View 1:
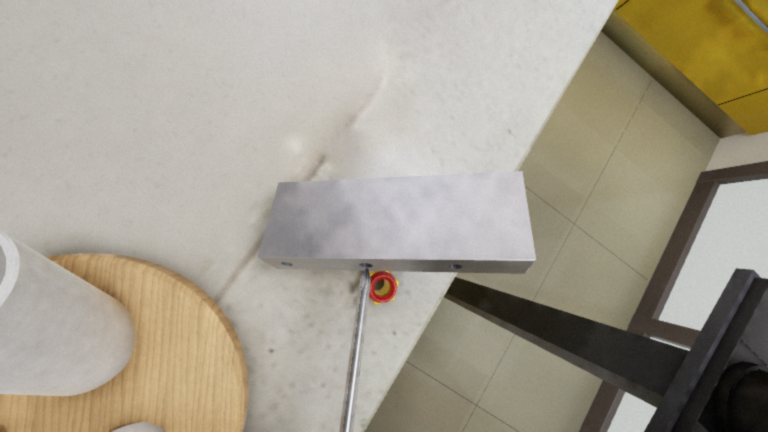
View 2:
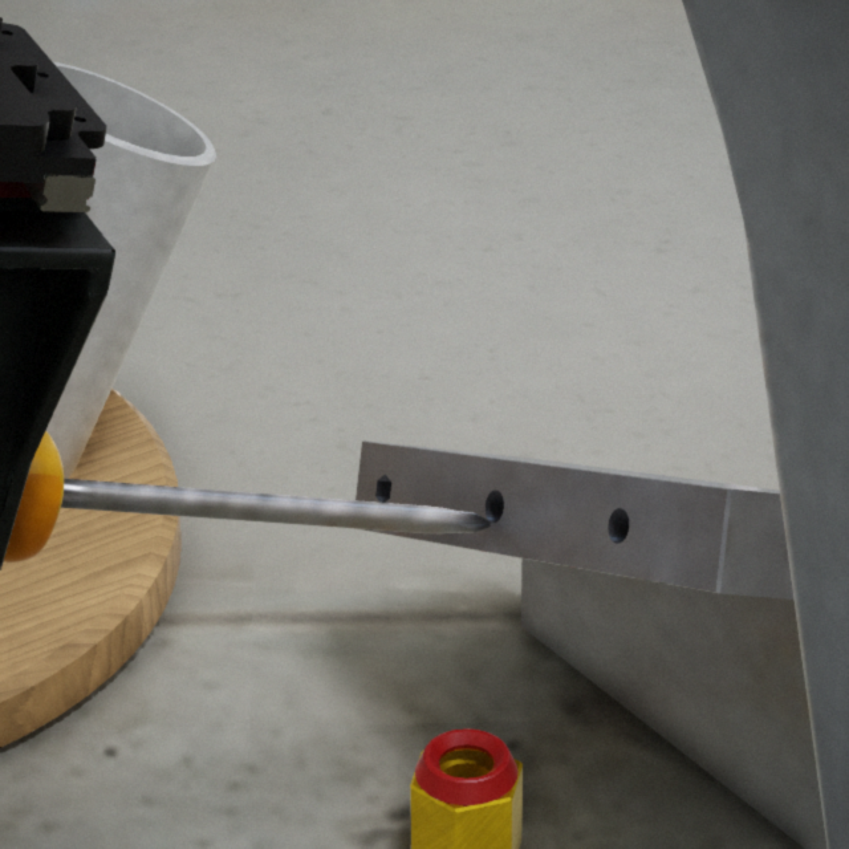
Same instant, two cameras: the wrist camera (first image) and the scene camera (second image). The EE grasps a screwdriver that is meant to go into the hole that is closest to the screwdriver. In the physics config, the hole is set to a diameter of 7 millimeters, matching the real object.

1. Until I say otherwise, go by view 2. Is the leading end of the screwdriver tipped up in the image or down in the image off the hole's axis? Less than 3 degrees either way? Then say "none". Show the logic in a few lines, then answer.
Leading end at (489, 524)
50 mm back along its center line: (280, 508)
If it were straight, that would be at (284, 505)
The difference has a component of 2.8 px down in the image
At about 4.97 px/mm, that's 2.8 / 4.97 = 0.6 mm
Its tail end leans asin(0.6 / 50) = 1° that way, so its leading end points up in the image
So: none
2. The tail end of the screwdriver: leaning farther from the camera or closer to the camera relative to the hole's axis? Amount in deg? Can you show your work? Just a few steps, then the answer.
If it were straight, the screwdriver would be seen about 56° from end-on
It's seen about 58° from end-on
Its tail end leans 58 - 56 = 2° farther from the camera, so its leading end points closer to the camera
So: Farther, 2 degrees
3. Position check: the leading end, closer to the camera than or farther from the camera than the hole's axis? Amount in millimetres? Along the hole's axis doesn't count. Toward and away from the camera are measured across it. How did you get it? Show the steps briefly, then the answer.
View 2: leading end at (489, 524), hole at (494, 506)
View 1: leading end at (367, 268), hole at (365, 265)
Let g be the gap along the axis, d the offset away from view 2's camera, and s the offset downward in view 2
s ≈ 3.8 mm
In view 2 it looks 0.6 mm out along the axis: 0.83 g + 0.56 d = 0.6
In view 1 it looks 0.8 mm across the axis (right is positive): -0.95 d + 0.31 s = 0.8
Solving: g = 0.5 mm, d = 0.4 mm
So: Farther, 0.4 mm
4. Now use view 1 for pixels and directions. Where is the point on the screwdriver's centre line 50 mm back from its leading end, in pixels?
(352, 376)
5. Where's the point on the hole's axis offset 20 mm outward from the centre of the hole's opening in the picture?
(361, 305)
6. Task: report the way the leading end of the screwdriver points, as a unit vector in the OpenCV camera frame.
[0.10, -0.90, 0.43]
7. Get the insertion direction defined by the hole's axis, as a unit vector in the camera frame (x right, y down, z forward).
[0.08, -0.89, 0.45]
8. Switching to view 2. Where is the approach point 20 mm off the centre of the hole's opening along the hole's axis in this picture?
(414, 499)
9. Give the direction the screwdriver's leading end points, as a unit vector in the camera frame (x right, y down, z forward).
[0.85, 0.08, 0.51]
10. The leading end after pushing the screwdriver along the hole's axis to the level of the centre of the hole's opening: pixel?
(491, 524)
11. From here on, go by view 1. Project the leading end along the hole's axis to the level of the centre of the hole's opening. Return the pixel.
(367, 267)
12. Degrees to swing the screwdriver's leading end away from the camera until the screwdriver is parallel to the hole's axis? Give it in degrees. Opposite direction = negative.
1
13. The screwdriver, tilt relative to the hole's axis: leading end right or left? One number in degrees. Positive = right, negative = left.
1
